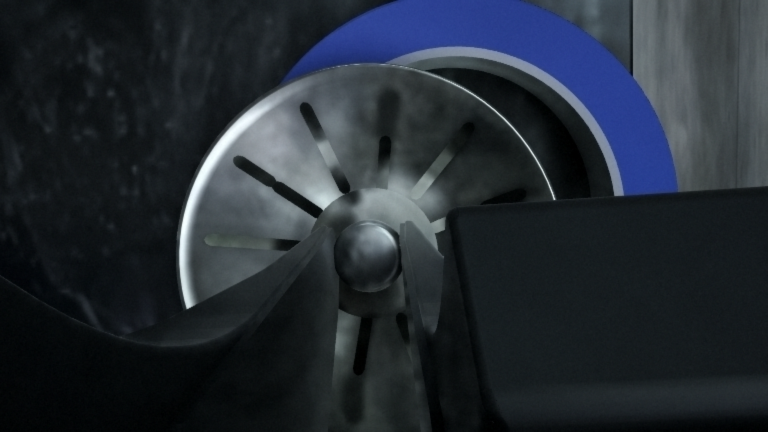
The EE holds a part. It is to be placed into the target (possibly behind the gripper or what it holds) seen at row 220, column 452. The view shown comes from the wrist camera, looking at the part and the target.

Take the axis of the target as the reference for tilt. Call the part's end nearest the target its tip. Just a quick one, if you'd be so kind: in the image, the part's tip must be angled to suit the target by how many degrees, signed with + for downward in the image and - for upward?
-4°

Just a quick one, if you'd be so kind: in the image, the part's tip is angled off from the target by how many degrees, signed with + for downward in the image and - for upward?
+4°

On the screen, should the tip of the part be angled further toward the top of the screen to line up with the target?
Yes

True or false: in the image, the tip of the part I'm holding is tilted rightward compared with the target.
False

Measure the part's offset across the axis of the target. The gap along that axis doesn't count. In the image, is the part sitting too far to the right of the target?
No

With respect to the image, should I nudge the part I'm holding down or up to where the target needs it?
up

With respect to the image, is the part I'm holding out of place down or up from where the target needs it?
down

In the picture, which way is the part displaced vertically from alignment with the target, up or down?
Down
